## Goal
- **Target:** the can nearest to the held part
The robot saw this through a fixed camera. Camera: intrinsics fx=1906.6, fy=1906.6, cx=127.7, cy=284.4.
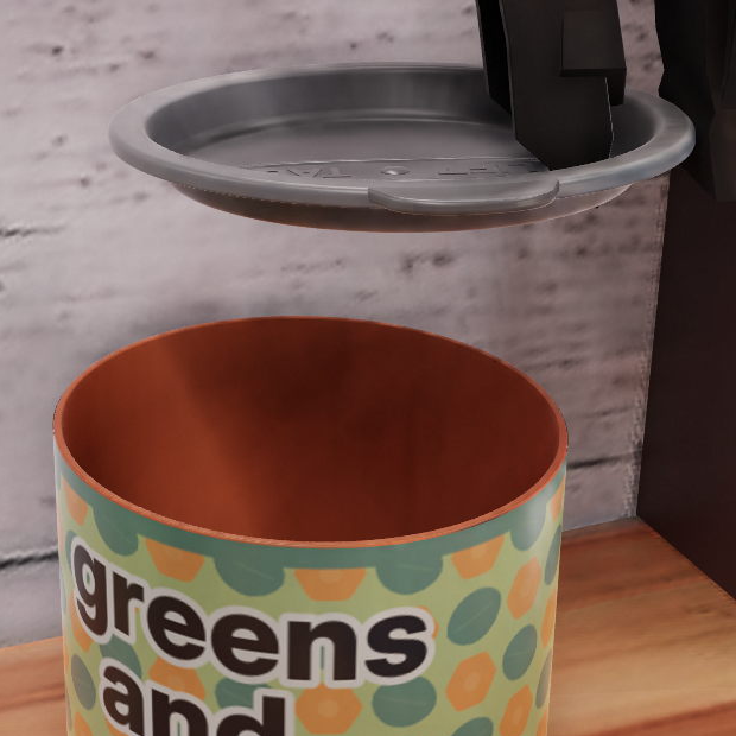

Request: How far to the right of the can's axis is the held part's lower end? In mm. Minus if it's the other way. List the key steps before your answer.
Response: Leading end at [395, 175], can at [307, 416]
Gap along the axis ≈ 33.0 mm
Pushed straight in, it lands at [384, 431]
Its miss has a component of 76.9 px right
Scale that way ≈ 8.21 px/mm
Offset = 76.9 / 8.21 = 9.4 mm
=> +9.4
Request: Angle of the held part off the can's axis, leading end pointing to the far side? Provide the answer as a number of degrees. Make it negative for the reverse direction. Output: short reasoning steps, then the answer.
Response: Leading end at [395, 175]
10 mm back along its center line: [396, 89]
If it were straight, that would be at [398, 91]
The difference has a component of 2.2 px to the far side
At about 2.56 px/mm, that's 2.2 / 2.56 = 0.9 mm
Its top leans asin(0.9 / 10) = 5° that way, so its leading end points to the near side
=> -5
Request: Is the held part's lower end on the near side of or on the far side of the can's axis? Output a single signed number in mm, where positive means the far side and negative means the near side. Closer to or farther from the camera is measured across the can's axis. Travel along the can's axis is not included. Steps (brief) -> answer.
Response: Leading end at [395, 175], can at [307, 416]
Gap along the axis ≈ 33.0 mm
Pushed straight in, it lands at [384, 431]
Its miss has a component of 12.3 px to the near side
Scale that way ≈ 3.67 px/mm
Offset = 12.3 / 3.67 = 3.4 mm
=> -3.4
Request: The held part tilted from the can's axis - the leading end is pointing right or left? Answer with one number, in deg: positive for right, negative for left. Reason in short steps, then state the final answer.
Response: Leading end at [395, 175]
10 mm back along its center line: [396, 89]
If it were straight, that would be at [398, 91]
The difference has a component of 2.1 px left
At about 8.93 px/mm, that's 2.1 / 8.93 = 0.2 mm
Its top leans asin(0.2 / 10) = 1° that way, so its leading end points right
=> +1
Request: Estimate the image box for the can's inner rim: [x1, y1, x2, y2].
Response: [63, 318, 557, 541]
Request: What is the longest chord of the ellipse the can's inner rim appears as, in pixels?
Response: 496 px
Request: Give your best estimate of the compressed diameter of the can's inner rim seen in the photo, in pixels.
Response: 223 px
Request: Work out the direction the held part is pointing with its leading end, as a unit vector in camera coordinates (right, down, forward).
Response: [0.03, 0.95, 0.30]
